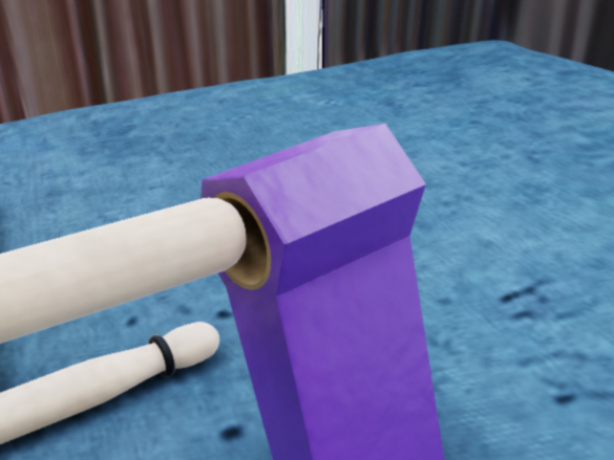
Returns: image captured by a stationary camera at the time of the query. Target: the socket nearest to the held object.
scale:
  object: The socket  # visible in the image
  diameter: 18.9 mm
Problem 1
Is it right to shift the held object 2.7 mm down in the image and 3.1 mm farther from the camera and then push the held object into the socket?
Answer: No. Swing the held object's rear end 5° down in the image and 3° farther from the camera, pivoting on its leading end. Then make that move, and guide it straight in.
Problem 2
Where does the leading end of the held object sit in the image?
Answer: [233, 229]
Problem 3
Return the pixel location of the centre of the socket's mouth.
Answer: [237, 241]
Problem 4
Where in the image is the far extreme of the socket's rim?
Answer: [215, 250]
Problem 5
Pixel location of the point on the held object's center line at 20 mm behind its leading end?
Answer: [149, 254]
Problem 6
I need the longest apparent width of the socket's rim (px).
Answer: 91
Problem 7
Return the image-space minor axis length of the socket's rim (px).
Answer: 49
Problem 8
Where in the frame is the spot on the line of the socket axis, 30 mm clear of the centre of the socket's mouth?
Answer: [112, 293]
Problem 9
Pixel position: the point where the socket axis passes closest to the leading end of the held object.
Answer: [230, 244]
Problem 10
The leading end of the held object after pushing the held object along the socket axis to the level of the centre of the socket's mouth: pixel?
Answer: [240, 226]
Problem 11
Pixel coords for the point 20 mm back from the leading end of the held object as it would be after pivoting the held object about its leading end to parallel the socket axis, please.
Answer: [150, 262]
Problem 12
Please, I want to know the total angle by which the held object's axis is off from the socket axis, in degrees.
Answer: 5
